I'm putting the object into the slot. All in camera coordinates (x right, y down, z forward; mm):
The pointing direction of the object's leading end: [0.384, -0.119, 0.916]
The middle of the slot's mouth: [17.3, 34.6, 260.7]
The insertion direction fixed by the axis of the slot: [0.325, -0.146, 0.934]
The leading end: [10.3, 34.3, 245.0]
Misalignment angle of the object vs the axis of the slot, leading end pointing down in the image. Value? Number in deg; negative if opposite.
1
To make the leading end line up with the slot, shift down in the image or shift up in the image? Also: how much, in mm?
2.7 mm down
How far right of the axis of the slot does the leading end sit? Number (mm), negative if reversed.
-1.5
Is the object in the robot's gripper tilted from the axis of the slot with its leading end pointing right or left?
Right
